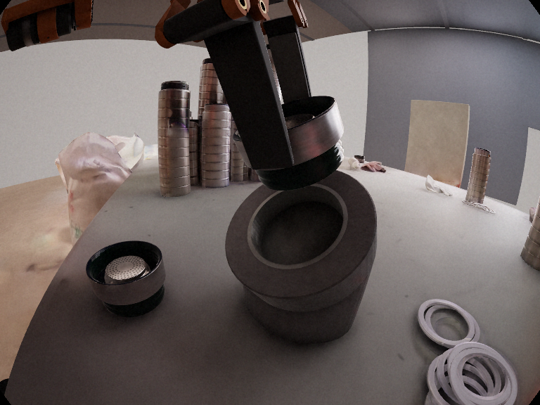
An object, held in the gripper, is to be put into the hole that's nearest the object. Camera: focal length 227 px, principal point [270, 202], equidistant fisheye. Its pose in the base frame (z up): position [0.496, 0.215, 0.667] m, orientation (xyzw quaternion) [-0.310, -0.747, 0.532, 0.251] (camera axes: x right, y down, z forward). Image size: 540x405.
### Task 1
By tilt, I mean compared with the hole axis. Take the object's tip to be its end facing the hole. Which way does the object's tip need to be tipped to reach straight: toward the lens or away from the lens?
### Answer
Away from the lens, by 10°.
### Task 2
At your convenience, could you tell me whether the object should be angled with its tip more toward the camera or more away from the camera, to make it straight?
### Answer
Away
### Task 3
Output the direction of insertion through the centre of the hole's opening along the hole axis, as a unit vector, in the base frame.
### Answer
[-0.60, 0.00, -0.80]
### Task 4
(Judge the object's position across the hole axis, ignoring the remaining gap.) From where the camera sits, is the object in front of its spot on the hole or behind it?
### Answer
behind
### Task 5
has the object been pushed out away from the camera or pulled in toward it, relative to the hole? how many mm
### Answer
pushed out away from the camera, 31.5 mm
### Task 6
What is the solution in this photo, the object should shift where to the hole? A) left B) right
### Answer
A
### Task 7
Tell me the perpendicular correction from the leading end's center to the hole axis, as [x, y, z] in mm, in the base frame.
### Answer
[27.7, 11.6, -20.7]
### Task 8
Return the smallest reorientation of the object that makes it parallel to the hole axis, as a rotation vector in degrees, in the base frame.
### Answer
[-5, 8, 4]
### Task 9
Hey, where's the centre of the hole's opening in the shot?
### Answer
[294, 220]
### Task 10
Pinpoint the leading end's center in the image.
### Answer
[301, 164]
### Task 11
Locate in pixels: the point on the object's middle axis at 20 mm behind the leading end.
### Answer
[291, 138]
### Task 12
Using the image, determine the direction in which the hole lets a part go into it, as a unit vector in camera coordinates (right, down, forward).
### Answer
[0.37, 0.64, 0.67]
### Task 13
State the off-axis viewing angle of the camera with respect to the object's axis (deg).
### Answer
63
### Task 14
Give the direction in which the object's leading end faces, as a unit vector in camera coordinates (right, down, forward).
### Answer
[0.37, 0.76, 0.54]
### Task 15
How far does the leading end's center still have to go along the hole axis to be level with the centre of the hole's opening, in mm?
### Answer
15.1 mm
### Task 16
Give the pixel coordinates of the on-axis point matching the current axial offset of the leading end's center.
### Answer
[287, 205]
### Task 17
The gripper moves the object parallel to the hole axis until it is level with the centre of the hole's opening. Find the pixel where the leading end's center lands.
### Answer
[307, 180]
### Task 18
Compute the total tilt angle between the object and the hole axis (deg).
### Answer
10
